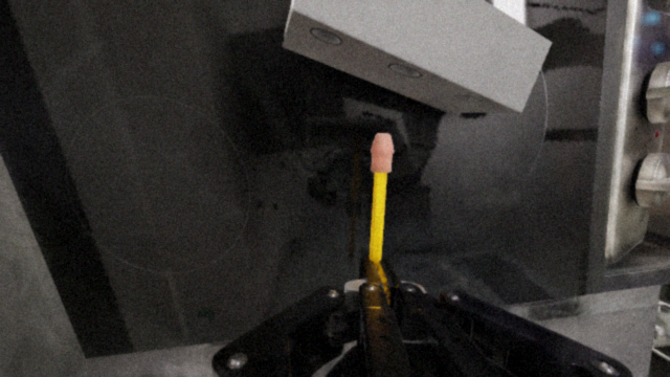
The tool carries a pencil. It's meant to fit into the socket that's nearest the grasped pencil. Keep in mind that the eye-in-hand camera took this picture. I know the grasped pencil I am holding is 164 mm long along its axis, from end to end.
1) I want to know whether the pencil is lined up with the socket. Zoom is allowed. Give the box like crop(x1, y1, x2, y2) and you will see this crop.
crop(280, 30, 500, 250)
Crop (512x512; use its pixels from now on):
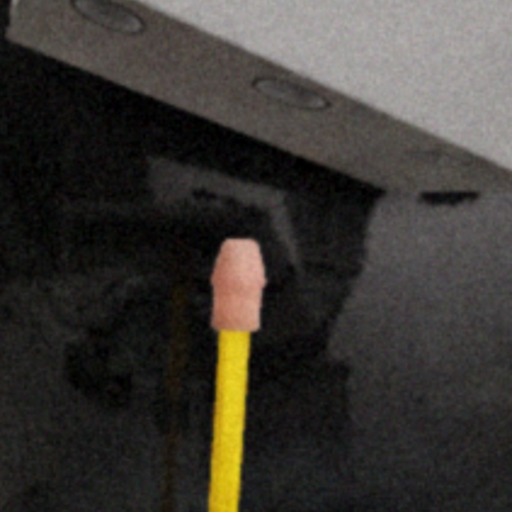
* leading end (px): (240, 239)
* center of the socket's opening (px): (290, 94)
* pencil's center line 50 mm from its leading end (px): (228, 434)
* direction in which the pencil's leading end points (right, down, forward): [0.04, -0.99, -0.16]
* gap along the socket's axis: 35.3 mm
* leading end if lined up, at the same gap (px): (242, 240)
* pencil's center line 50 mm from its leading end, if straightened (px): (180, 423)
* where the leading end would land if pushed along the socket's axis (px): (288, 94)

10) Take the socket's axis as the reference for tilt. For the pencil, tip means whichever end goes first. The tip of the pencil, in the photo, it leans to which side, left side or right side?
left

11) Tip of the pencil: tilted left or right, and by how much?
Left by 15°

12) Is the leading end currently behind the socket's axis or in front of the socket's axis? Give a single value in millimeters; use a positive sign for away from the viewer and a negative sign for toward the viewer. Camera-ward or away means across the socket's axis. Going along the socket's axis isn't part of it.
0.0

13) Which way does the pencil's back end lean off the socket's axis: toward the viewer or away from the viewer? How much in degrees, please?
0°

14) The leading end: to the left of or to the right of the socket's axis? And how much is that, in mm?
left, 0.5 mm
